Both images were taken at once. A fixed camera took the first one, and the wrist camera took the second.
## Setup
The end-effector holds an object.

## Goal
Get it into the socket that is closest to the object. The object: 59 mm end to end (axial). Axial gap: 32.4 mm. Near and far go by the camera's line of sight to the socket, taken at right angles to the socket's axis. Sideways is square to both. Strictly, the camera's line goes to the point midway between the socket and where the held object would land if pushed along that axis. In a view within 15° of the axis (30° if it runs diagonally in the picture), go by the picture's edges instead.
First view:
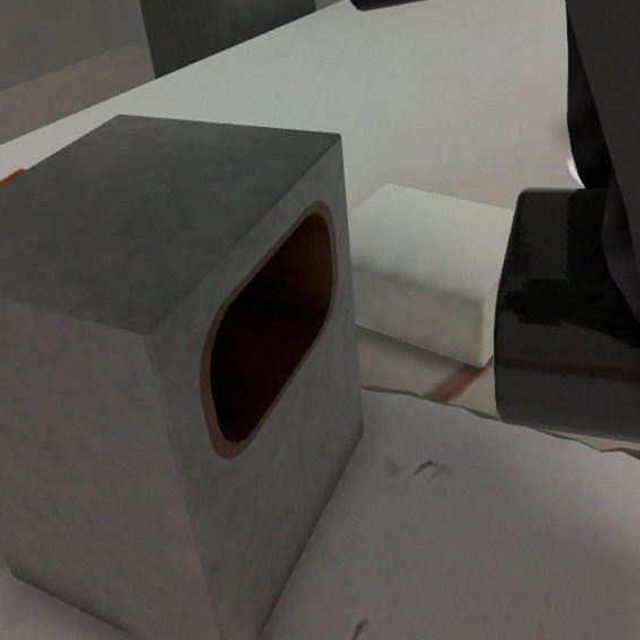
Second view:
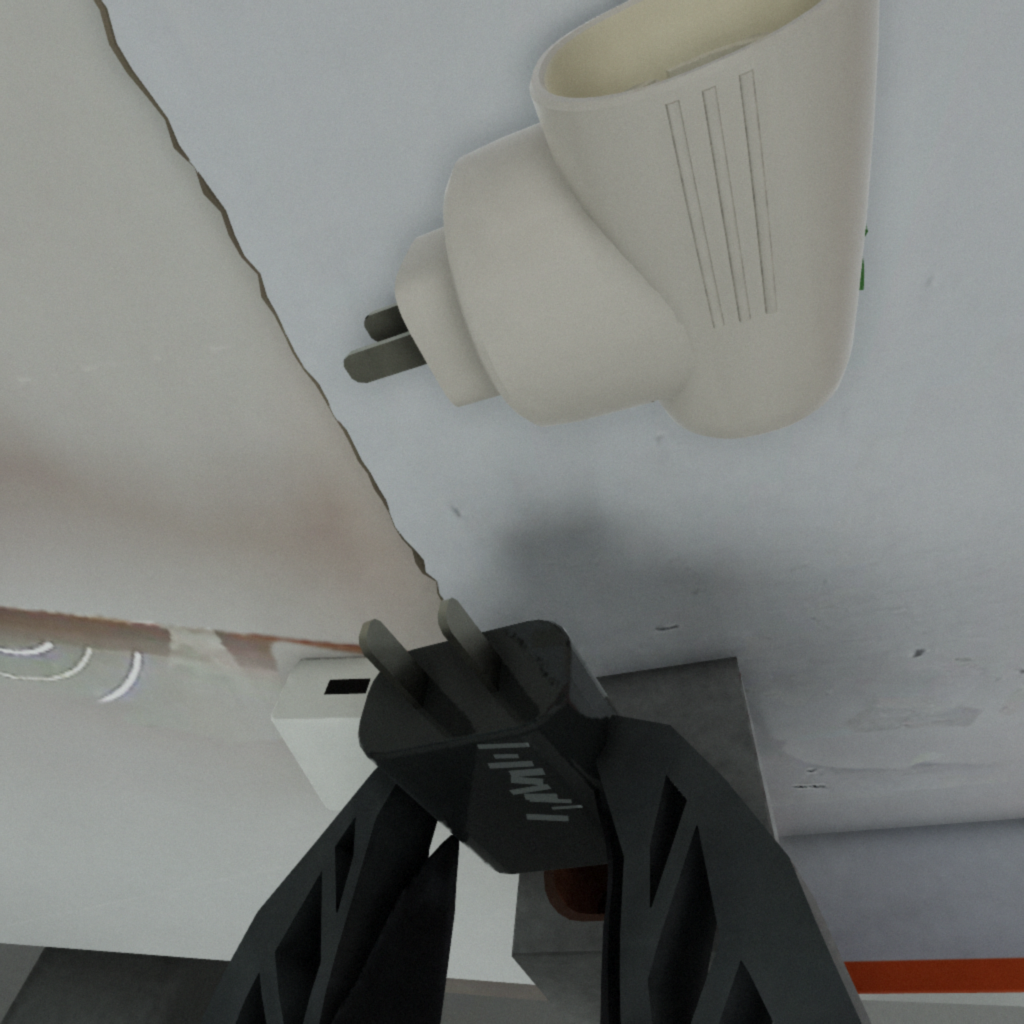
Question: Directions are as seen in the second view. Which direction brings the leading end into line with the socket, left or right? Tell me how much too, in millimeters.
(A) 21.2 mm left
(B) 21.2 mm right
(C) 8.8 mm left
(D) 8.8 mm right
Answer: D
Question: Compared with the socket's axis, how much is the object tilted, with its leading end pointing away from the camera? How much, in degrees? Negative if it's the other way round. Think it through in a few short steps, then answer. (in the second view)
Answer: Leading end at (568, 813)
50 mm back along its center line: (435, 656)
If it were straight, that would be at (466, 633)
The difference has a component of 3.5 px closer to the camera
At about 4.54 px/mm, that's 3.5 / 4.54 = 0.8 mm
Its rear end leans asin(0.8 / 50) = 1° that way, so its leading end points farther from the camera
=> +1
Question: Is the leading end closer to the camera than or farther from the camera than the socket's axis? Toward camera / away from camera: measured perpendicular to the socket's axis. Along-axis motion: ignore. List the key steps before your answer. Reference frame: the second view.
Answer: The second view: leading end at (568, 813), socket at (639, 854)
The first view: leading end at (509, 295), socket at (280, 320)
Let g be the gap along the axis, d the offset away from the second view's camera, and s the offset to the right in the second view
s ≈ -8.8 mm
In the second view it looks 11.3 mm out along the axis: 0.48 g + 0.88 d + 0.05 s = 11.3
In the first view it looks 29.1 mm out along the axis: 0.91 g + 0.39 d - 0.15 s = 29.1
Solving: g = 32.4 mm, d = -4.3 mm
=> closer
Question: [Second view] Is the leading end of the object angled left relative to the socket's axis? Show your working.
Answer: Leading end at (568, 813)
50 mm back along its center line: (435, 656)
If it were straight, that would be at (466, 633)
The difference has a component of 38.3 px left
At about 6.99 px/mm, that's 38.3 / 6.99 = 5.5 mm
Its rear end leans asin(5.5 / 50) = 6° that way, so its leading end points right
=> no
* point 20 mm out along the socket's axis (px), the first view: (407, 348)
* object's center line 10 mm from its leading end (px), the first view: (591, 301)
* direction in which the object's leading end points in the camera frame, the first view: [-0.91, -0.03, 0.41]
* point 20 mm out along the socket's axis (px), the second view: (616, 806)
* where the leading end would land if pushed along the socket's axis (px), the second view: (613, 893)
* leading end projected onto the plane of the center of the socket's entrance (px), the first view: (292, 256)
